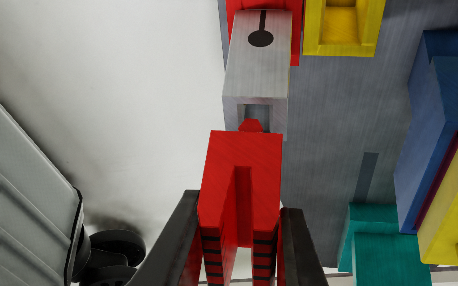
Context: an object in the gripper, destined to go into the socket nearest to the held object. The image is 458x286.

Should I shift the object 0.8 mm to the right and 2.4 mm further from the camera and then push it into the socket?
Not yet. That move goes the wrong way. Swing the object's rear end 5 deg further from the camera, pivoting on its leading end. Shift the object 0.8 mm to the right and 2.4 mm nearer to the camera. Then guide it straight in.
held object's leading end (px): (251,130)
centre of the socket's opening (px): (255,120)
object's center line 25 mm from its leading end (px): (245,190)
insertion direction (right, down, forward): [0.11, -0.79, 0.61]
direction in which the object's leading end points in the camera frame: [0.10, -0.73, 0.67]
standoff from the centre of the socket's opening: 2.8 mm
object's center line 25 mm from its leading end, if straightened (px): (244,194)
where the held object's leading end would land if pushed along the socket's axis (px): (252,124)
